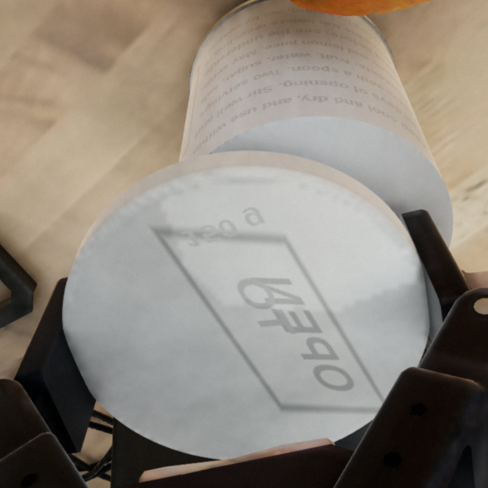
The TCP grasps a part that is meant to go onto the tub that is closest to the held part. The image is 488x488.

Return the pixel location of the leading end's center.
(249, 309)

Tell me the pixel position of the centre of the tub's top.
(312, 240)

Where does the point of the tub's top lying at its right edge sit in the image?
(453, 233)

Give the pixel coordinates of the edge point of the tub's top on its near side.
(310, 115)

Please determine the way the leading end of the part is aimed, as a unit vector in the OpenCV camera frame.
[-0.06, -0.44, 0.90]

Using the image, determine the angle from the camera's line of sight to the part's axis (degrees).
38°

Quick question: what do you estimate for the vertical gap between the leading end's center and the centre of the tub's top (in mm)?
24.6 mm

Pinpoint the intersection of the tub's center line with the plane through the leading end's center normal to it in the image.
(319, 309)

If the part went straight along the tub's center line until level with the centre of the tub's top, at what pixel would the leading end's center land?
(250, 239)

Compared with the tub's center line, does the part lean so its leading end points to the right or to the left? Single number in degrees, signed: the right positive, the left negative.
-1

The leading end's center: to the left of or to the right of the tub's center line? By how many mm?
left, 15.9 mm

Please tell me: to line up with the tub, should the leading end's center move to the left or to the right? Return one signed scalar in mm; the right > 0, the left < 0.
15.9

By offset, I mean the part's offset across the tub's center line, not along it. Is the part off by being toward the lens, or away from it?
Toward the lens, 1.3 mm.

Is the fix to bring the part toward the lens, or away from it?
Away from the lens, 1.3 mm.

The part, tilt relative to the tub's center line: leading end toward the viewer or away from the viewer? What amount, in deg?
away, 8°

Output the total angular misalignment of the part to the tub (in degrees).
8°
